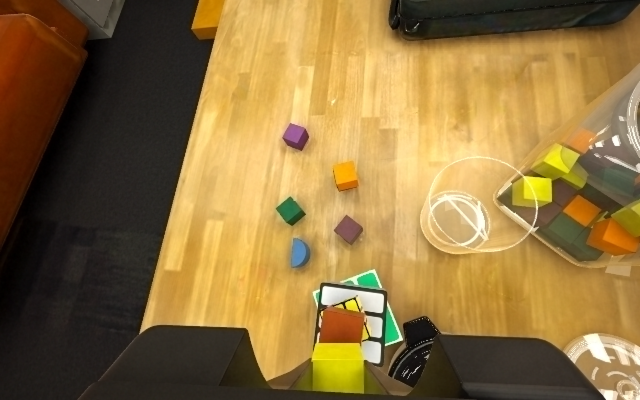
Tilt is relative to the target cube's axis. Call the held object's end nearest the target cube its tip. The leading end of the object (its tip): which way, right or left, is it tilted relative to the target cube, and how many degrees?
Left, 8°
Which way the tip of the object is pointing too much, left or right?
It points too much to the left.
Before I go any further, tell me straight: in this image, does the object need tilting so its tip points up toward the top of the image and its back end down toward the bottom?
No
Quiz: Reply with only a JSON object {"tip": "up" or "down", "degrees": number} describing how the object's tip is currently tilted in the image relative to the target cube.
{"tip": "up", "degrees": 5}
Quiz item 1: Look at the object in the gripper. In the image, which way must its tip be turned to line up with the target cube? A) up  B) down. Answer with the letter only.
B
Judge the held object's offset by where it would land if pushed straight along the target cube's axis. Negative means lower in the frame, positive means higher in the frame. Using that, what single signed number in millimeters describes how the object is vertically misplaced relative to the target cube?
-14.7 mm
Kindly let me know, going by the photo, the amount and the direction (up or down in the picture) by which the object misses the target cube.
Down, 14.7 mm
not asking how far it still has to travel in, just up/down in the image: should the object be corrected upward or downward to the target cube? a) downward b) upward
b
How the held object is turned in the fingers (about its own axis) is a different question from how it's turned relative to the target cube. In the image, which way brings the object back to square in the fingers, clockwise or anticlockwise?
clockwise
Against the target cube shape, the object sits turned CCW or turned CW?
CCW
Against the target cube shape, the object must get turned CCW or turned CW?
CW
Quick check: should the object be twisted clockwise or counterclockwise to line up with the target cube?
clockwise
